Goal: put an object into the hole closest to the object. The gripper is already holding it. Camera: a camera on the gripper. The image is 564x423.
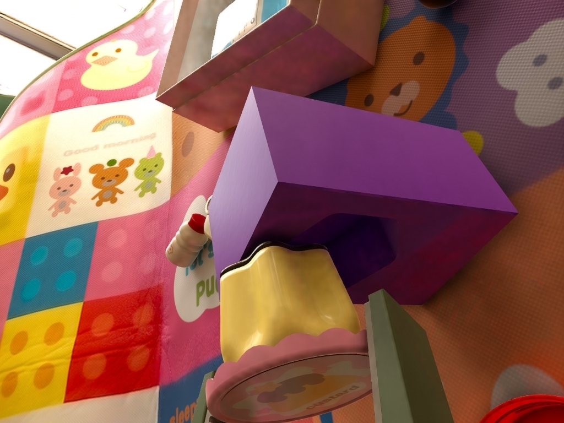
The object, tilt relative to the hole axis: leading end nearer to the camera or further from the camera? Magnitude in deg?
nearer, 0.9°
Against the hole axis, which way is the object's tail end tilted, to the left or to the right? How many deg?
left, 0.1°
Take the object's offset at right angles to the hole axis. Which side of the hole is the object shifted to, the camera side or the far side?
The camera side, 5.2 mm.
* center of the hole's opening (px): [338, 256]
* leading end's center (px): [276, 271]
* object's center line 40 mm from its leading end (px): [302, 383]
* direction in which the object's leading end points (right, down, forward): [-0.20, -0.75, 0.63]
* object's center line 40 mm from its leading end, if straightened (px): [302, 382]
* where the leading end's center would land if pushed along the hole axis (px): [275, 266]
